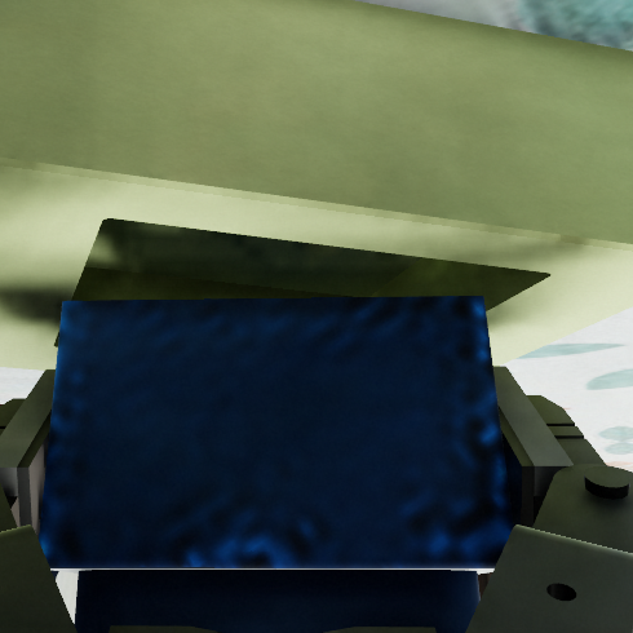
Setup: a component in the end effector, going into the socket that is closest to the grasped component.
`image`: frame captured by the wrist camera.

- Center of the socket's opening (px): (269, 315)
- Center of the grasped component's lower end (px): (273, 351)
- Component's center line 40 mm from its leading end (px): (277, 602)
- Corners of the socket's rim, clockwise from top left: (103, 217), (554, 273), (371, 375), (52, 347)
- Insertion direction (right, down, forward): [0.02, -0.88, 0.48]
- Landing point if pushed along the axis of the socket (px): (273, 342)
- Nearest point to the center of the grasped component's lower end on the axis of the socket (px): (269, 324)
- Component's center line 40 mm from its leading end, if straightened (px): (274, 602)
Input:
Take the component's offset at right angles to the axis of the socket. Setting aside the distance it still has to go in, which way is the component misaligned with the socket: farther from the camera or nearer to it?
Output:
Farther
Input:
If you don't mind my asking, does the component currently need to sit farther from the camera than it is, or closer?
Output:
closer
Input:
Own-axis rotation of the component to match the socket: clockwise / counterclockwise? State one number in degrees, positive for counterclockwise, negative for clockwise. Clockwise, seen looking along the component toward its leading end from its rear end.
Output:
-19
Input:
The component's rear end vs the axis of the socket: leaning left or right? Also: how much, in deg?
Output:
Right, 1°
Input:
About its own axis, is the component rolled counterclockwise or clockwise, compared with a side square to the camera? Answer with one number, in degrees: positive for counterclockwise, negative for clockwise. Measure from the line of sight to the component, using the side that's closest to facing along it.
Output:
1
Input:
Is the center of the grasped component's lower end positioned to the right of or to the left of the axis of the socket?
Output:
Right
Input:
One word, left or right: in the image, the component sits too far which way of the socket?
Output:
right
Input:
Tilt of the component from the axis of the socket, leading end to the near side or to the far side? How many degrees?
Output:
Near side, 1°
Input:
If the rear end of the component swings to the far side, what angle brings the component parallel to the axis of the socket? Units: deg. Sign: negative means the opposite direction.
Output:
-1
